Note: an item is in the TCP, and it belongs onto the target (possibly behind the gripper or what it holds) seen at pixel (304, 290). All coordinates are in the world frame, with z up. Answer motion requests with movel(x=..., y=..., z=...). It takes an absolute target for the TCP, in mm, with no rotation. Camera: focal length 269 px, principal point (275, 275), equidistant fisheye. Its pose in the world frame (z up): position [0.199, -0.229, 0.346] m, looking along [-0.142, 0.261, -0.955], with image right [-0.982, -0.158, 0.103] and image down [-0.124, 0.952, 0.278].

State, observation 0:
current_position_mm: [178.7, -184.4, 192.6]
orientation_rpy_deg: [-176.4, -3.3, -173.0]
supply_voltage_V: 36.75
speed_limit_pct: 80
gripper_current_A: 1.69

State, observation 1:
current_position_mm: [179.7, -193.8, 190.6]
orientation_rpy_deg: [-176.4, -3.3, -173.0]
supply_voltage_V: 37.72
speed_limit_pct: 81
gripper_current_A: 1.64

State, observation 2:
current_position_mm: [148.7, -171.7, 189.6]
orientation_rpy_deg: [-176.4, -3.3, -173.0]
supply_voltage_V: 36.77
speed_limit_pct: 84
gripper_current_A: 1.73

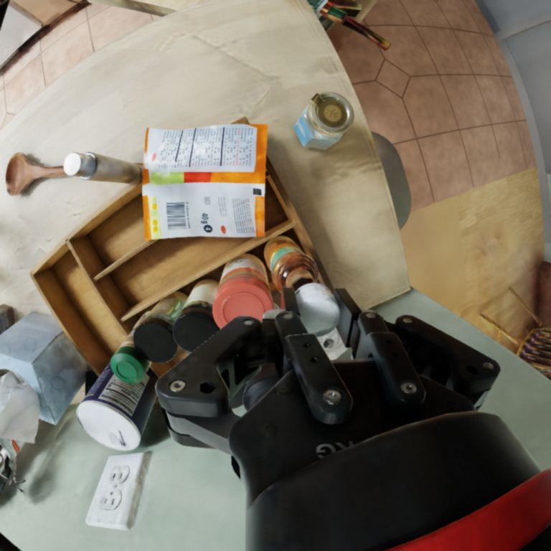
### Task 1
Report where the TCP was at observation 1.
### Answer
[179.7, -193.8, 190.6]

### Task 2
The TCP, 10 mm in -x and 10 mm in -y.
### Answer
movel(x=138.7, y=-181.7, z=189.6)
